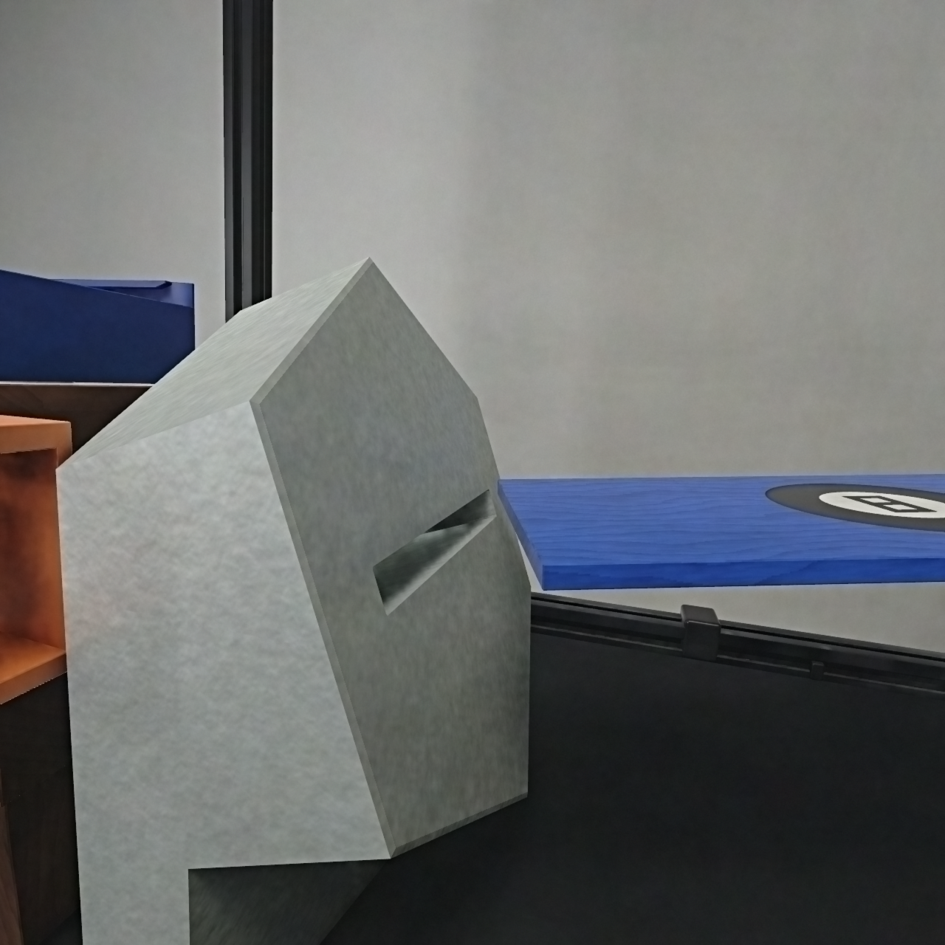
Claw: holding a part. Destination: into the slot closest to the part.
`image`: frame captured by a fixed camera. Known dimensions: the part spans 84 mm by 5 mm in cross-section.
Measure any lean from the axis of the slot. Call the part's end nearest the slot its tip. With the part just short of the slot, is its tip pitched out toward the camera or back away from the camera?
Out toward the camera
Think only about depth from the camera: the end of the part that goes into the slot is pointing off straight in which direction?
Toward the camera
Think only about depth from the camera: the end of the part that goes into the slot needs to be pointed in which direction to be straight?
Away from the camera
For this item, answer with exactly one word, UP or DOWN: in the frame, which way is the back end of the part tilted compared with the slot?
DOWN
